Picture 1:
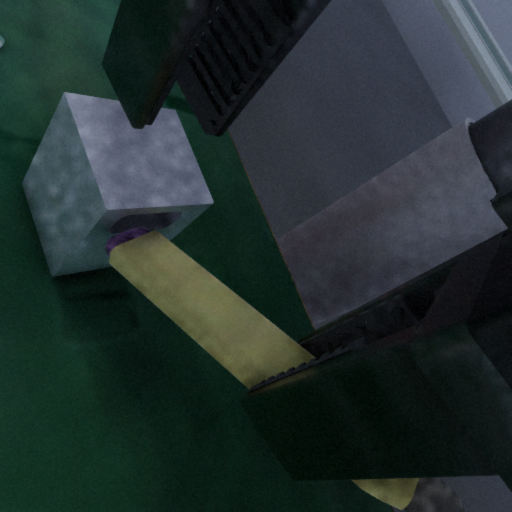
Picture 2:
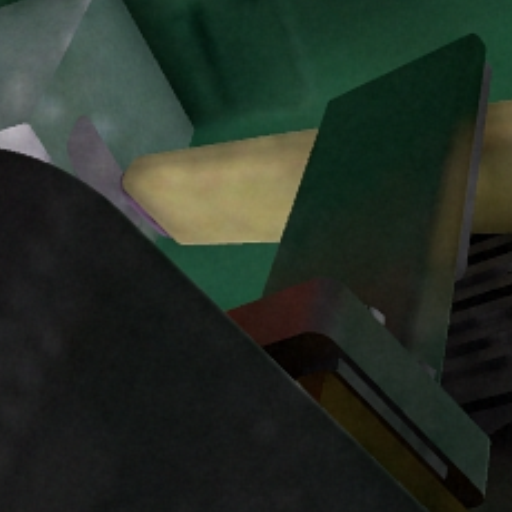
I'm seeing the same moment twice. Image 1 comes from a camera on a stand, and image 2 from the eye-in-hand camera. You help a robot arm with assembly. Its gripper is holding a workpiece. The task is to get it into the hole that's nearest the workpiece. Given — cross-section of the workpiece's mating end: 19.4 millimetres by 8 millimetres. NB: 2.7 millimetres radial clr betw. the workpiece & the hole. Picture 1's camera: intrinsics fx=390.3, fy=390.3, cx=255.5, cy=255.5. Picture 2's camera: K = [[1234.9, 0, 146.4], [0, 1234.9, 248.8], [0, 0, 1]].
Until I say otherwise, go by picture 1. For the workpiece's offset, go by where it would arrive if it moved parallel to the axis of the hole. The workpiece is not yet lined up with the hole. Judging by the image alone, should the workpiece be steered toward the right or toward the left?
Toward the right
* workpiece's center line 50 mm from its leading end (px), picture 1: [235, 332]
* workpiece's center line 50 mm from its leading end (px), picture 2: [323, 186]
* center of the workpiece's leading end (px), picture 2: [145, 202]

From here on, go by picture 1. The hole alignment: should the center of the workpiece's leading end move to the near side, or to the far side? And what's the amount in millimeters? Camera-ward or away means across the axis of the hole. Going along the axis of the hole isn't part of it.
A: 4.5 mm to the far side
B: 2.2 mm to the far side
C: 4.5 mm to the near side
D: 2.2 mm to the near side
B

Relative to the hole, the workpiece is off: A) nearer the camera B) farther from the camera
A
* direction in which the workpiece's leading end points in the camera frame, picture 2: [-0.55, 0.02, 0.83]

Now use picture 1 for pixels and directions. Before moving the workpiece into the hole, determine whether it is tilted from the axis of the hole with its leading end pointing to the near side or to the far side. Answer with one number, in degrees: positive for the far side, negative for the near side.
19

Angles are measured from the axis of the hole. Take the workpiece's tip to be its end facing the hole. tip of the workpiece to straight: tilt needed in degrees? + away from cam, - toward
-19°
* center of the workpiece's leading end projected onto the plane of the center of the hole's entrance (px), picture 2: [131, 206]
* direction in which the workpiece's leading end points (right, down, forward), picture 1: [-0.76, -0.57, 0.32]
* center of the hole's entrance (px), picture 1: [147, 222]

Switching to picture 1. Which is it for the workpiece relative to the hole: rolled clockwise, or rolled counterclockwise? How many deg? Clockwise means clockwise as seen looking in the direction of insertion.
counterclockwise, 5 degrees
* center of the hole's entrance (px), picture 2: [105, 181]

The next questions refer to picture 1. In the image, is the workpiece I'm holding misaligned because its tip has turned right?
No

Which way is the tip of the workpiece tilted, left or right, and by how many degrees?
Left, 25 degrees
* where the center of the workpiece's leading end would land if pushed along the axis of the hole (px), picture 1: [119, 228]
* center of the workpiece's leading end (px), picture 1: [122, 237]

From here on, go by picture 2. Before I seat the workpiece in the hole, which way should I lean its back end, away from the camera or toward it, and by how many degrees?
Away from the camera, by 30 degrees.

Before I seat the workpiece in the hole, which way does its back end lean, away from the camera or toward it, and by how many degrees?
Toward the camera, by 30 degrees.
